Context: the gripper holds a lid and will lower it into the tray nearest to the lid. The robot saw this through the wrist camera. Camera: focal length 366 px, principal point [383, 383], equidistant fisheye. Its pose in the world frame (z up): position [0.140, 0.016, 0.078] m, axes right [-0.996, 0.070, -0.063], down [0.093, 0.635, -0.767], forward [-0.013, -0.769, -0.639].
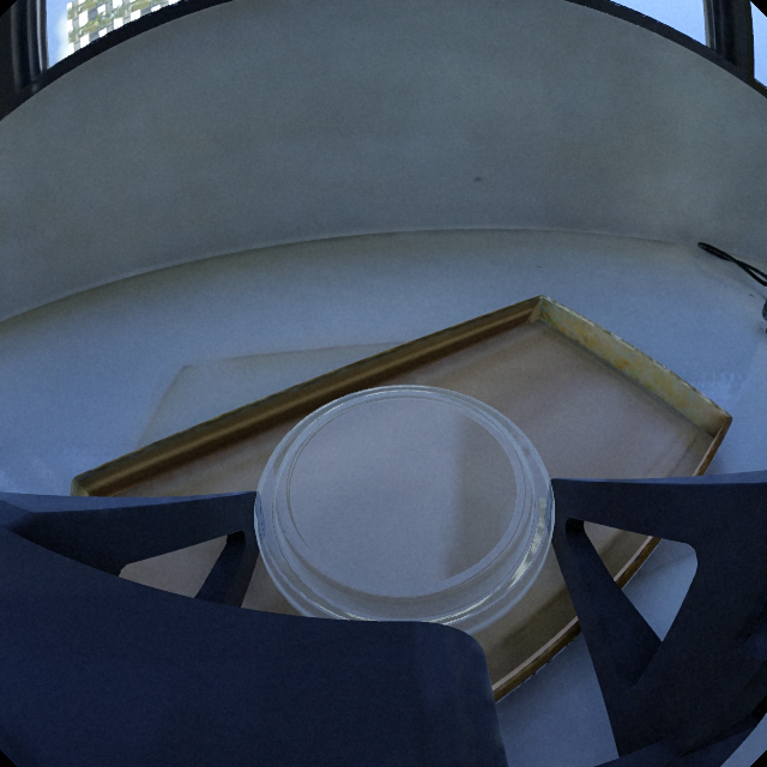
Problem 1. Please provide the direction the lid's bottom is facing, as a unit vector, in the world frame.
[0.01, -0.01, -1.00]

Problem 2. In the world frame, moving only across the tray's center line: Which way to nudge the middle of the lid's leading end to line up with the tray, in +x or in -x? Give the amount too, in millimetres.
-x, 11 mm

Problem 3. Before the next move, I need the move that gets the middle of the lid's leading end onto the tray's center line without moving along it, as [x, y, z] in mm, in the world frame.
[-11.0, -13.4, 0.0]

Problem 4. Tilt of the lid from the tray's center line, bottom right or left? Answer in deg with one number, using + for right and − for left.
-1

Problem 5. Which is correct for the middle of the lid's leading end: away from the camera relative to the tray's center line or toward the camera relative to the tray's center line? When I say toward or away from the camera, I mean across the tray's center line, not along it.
toward

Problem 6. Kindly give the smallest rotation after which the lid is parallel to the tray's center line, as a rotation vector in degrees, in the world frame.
[1, 1, 0]

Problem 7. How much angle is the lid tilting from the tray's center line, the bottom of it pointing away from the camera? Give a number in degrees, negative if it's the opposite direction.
0

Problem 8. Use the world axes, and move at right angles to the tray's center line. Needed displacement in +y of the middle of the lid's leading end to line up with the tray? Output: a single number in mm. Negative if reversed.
-13
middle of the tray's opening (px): [433, 472]
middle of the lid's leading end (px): [404, 497]
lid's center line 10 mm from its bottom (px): [403, 477]
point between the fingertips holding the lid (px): [404, 511]
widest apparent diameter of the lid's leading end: 297 px
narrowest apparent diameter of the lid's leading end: 253 px
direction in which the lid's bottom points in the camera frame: [0.05, 0.76, 0.65]
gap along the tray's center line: 8 mm
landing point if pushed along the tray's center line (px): [404, 510]
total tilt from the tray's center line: 1°
